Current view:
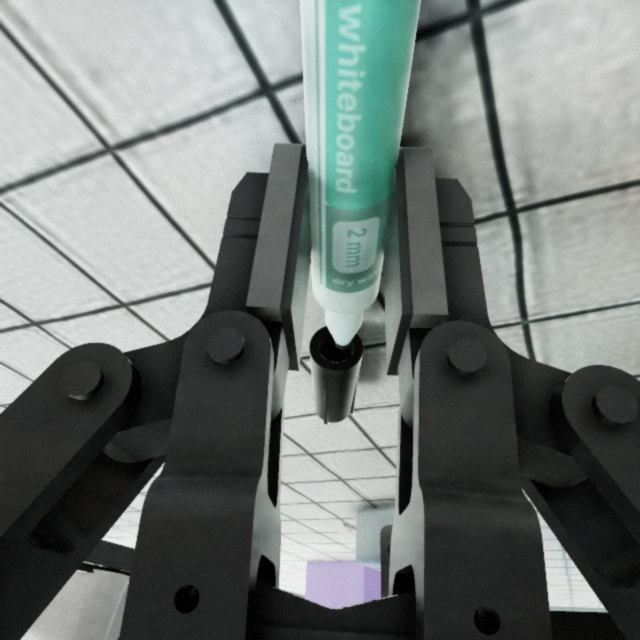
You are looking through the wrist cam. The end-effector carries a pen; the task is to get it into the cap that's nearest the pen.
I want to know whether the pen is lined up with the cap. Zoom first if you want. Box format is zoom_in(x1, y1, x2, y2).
zoom_in(280, 280, 400, 400)
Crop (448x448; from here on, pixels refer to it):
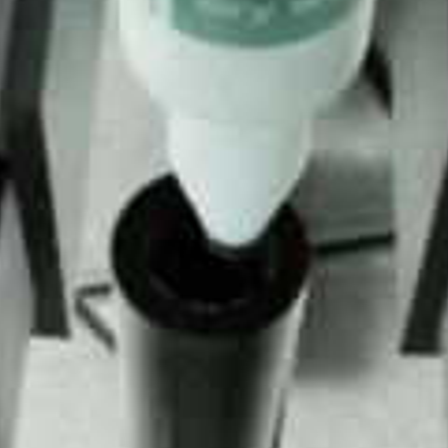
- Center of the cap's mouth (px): [210, 248]
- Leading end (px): [233, 238]
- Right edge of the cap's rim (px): [275, 253]
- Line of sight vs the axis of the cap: 31°
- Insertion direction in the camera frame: [0.00, 0.55, 0.83]
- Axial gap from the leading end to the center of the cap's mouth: 2.2 mm
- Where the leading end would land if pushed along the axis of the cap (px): [232, 253]
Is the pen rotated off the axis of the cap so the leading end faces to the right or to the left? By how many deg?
Right, 1°
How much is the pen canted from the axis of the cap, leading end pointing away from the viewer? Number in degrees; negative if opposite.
1
